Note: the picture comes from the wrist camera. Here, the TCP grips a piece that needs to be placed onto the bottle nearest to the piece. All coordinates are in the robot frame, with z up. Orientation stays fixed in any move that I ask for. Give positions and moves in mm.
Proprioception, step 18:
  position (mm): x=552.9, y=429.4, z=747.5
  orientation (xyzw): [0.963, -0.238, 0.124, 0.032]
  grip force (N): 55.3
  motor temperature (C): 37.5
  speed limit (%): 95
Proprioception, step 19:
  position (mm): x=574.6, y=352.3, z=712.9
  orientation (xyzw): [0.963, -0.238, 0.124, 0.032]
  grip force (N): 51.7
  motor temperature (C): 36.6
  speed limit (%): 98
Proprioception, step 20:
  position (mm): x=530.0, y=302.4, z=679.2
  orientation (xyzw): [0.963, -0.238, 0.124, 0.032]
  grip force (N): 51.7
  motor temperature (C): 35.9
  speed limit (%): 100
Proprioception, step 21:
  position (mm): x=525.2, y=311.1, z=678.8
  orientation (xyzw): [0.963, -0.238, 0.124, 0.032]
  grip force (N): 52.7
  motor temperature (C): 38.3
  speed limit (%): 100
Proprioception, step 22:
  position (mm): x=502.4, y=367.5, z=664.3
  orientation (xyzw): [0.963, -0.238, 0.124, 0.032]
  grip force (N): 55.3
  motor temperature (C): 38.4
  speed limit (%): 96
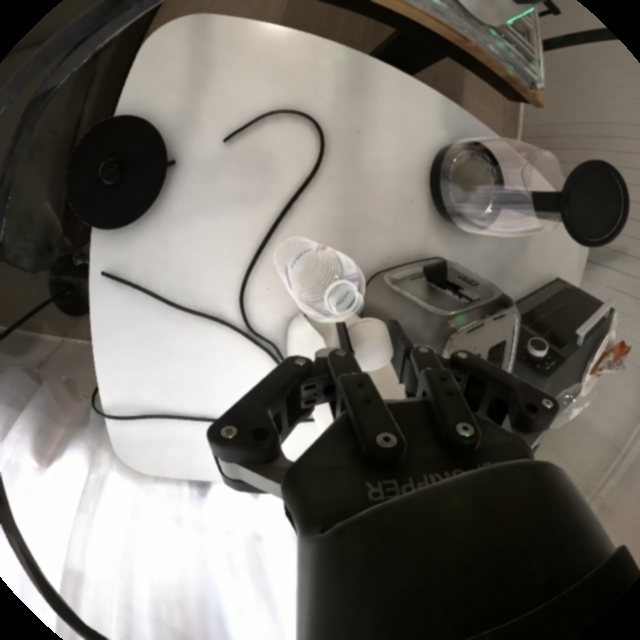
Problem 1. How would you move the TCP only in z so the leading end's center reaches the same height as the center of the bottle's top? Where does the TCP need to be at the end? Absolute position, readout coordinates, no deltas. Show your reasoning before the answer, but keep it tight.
Now at x=502.4, y=367.5, z=664.3
Move by x=0.0, y=0.0, z=-38.3
x: 502.4 + 0.0 = 502.4
y: 367.5 + 0.0 = 367.5
z: 664.3 - 38.3 = 626.0
Answer: x=502.4, y=367.5, z=626.0
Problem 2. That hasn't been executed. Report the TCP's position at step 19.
x=574.6, y=352.3, z=712.9
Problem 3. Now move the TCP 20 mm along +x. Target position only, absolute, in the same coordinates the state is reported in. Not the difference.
x=522.4, y=367.5, z=664.3
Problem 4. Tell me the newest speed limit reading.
96%
